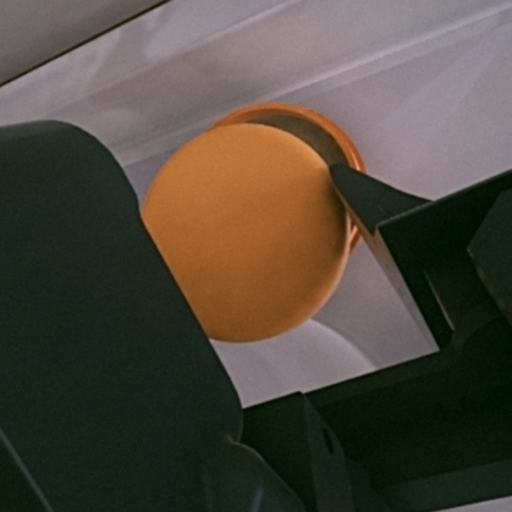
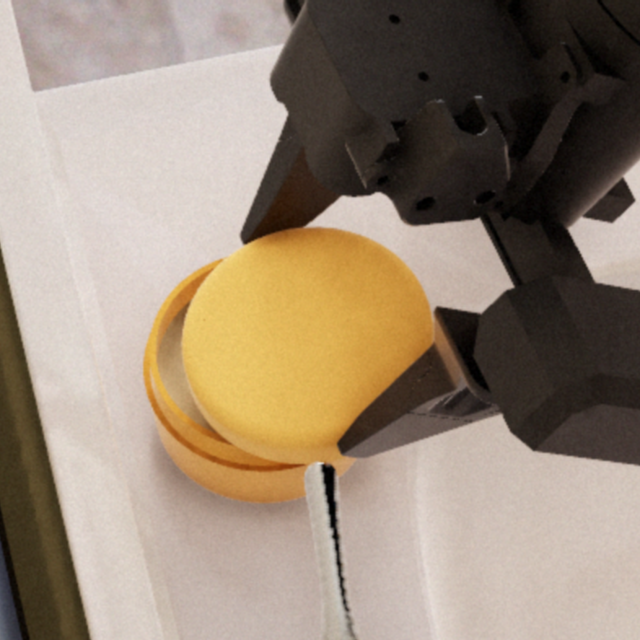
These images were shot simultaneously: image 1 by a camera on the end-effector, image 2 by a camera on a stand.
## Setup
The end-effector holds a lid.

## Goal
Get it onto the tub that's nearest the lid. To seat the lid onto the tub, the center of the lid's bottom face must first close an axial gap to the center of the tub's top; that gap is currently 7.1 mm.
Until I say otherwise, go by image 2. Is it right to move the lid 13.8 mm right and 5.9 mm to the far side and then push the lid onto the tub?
No. That move goes the wrong way. Tilt the lid's back end 7° right, pivoting on its leading end. Shift the lid 13.8 mm left and 5.9 mm to the far side. Then guide it straight on.
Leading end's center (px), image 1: [242, 232]
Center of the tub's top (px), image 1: [263, 194]
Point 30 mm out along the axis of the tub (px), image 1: [234, 185]
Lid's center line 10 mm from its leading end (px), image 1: [232, 228]
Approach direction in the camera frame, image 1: [0.41, 0.07, 0.91]
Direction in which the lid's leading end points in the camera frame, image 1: [0.43, 0.19, 0.88]
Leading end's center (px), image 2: [310, 353]
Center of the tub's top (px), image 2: [263, 348]
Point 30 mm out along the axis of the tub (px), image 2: [262, 294]
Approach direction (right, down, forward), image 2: [0.01, 0.50, 0.86]
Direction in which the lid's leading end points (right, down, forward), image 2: [0.13, 0.48, 0.87]
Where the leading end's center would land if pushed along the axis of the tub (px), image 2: [310, 365]
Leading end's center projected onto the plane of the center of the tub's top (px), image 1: [249, 233]

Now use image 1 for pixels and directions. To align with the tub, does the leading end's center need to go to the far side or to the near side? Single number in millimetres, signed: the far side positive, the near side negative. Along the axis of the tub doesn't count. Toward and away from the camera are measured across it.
-2.9

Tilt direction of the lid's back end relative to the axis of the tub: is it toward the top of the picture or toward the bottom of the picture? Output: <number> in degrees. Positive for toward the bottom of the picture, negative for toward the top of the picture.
-6

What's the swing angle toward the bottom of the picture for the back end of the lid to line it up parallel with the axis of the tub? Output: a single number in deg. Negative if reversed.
6

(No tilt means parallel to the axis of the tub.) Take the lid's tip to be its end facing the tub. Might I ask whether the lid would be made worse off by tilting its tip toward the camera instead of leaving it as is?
Yes

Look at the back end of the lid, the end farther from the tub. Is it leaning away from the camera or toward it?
Away
